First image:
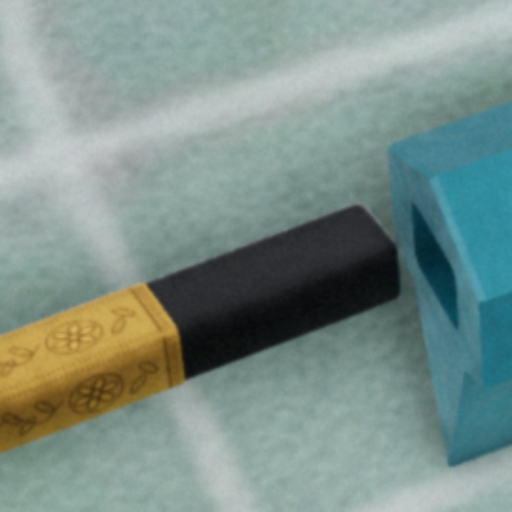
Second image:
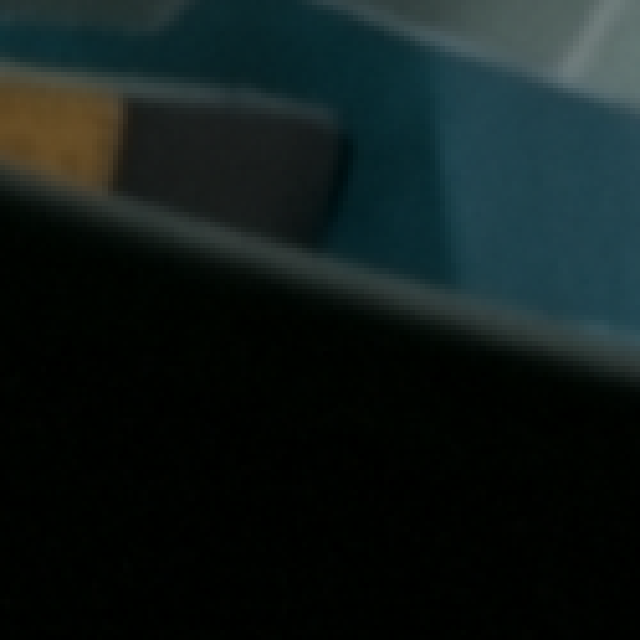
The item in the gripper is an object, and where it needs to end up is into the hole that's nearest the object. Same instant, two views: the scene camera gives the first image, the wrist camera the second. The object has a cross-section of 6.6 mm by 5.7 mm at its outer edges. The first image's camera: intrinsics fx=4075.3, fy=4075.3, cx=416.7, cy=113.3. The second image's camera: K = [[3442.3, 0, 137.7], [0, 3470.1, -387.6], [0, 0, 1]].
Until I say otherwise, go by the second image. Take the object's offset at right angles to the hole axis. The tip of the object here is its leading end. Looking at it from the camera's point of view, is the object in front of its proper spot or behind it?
front
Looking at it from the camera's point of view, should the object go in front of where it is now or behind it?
behind
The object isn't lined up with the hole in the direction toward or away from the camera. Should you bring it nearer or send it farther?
Farther
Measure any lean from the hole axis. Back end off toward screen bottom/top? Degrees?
Toward screen bottom, 5°
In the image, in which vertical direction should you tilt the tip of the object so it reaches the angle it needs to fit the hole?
Down
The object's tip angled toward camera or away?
away
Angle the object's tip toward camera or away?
toward
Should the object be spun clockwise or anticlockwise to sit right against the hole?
clockwise
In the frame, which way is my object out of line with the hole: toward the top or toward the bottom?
top
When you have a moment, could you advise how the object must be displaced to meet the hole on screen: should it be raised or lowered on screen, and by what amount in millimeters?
Lowered, 1 mm
